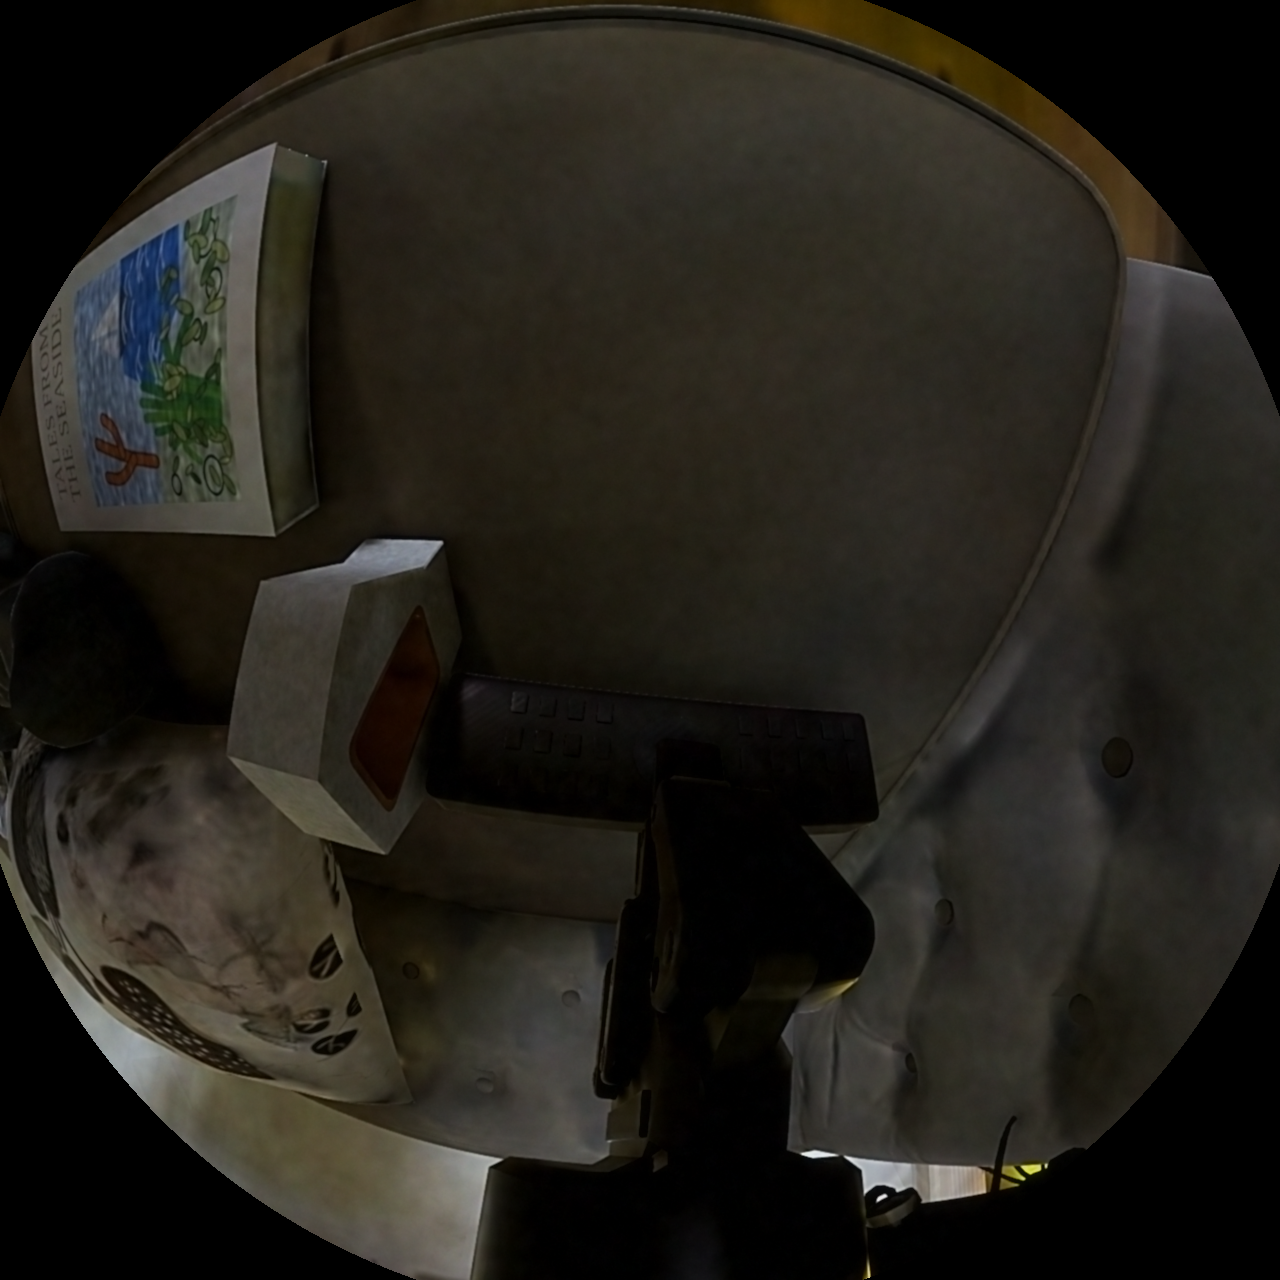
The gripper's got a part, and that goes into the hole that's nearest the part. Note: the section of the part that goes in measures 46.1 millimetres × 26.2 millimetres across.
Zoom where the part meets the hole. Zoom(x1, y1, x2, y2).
zoom(360, 170, 1060, 870)
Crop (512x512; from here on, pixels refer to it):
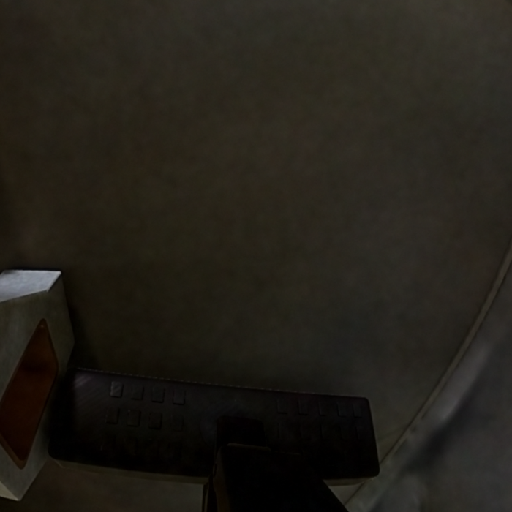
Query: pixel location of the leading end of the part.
(60, 417)
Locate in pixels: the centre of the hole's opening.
(30, 392)
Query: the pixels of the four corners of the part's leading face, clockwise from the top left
(65, 366), (74, 387), (58, 466), (45, 453)
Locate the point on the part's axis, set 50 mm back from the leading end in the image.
(161, 430)
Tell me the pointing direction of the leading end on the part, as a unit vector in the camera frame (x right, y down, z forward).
[-0.99, -0.12, -0.11]
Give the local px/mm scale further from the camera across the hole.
1.0
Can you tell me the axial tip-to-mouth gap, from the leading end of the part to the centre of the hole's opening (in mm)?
2.1 mm
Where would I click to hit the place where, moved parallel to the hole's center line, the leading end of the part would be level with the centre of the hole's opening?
(57, 416)
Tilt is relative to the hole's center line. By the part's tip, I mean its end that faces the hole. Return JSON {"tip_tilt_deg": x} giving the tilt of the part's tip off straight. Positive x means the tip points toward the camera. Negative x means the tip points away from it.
{"tip_tilt_deg": 4}
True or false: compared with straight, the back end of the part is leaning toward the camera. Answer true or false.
false
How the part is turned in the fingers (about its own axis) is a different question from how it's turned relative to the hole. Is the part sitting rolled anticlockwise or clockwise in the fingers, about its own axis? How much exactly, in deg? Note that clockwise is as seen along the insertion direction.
anticlockwise, 29°
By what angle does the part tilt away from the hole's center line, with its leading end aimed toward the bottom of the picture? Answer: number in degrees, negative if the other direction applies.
-1
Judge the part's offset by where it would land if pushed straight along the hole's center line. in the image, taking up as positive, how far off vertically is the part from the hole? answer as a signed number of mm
-9.1 mm
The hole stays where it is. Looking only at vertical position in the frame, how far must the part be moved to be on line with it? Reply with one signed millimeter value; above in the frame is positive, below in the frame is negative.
+9.1 mm
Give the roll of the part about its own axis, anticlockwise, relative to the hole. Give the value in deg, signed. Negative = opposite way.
+12
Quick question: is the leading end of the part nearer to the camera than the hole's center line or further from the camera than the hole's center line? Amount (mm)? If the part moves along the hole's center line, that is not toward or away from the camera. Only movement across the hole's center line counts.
further, 33.4 mm
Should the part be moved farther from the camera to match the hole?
No
